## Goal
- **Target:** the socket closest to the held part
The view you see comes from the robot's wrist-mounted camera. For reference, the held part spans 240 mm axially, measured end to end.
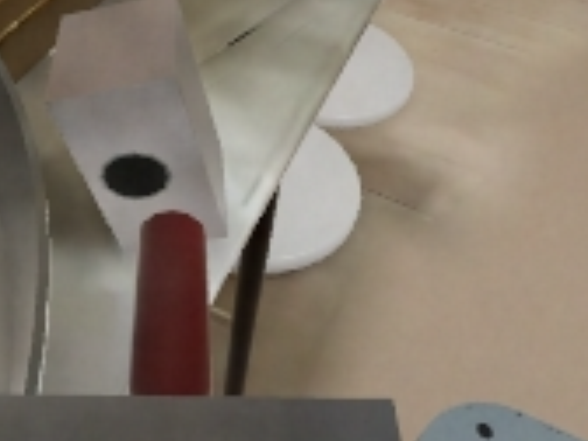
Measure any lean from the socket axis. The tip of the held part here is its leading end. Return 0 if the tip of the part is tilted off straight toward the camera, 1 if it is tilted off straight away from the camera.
1
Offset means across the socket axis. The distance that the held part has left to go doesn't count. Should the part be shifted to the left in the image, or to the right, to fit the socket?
It should be shifted to the left.
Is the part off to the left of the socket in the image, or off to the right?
It's off to the right.
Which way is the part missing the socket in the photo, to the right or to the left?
It's missing it to the right.
